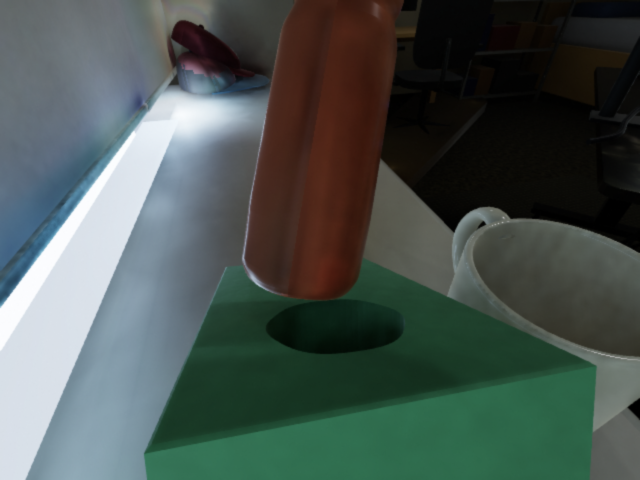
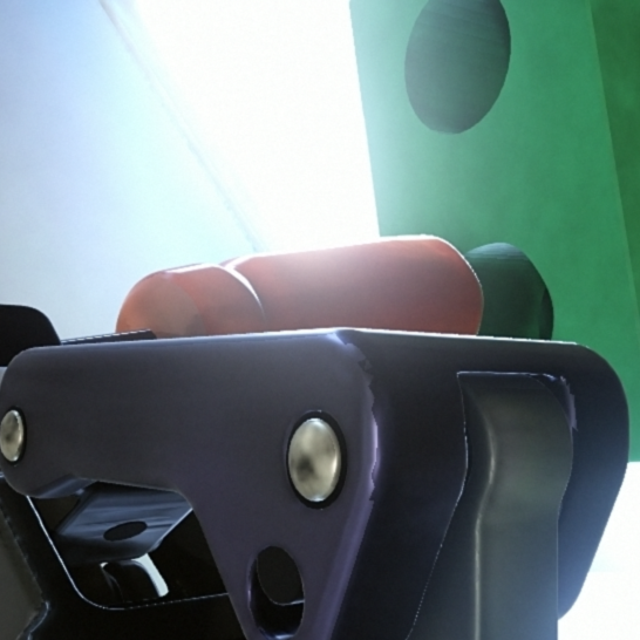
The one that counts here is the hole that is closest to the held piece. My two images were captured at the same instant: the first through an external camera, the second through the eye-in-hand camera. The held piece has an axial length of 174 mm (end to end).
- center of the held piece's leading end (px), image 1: [299, 280]
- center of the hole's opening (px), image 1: [335, 320]
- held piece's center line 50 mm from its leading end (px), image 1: [330, 96]
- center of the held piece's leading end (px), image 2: [432, 303]
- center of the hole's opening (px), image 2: [492, 322]
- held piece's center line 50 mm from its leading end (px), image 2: [291, 324]
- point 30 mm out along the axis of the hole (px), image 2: [398, 323]
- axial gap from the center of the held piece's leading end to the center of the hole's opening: 10.7 mm
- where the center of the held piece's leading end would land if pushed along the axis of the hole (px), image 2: [463, 303]
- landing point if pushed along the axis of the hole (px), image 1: [301, 316]
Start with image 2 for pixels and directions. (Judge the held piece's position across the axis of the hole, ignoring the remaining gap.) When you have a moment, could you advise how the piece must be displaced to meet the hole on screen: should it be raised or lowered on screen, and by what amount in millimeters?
Lowered, 4.5 mm
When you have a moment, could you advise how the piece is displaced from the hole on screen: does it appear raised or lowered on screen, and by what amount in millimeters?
Raised, 4.5 mm
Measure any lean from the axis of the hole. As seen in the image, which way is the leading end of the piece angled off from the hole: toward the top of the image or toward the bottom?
top
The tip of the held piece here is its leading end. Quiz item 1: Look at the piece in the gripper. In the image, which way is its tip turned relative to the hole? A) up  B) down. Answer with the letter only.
A
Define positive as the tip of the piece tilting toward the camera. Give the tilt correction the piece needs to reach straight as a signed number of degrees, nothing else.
12
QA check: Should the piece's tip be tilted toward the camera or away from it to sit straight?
The tip should be tilted 12° toward the camera.
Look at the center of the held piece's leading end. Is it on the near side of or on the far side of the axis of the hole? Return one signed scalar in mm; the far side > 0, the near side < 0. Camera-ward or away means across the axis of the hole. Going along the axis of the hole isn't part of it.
9.6
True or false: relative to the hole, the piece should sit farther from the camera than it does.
False
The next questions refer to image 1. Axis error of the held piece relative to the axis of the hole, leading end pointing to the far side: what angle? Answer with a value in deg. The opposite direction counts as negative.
5
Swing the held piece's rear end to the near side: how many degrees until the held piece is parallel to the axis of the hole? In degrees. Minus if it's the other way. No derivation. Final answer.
-5
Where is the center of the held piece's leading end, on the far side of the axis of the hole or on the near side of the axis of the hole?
far side
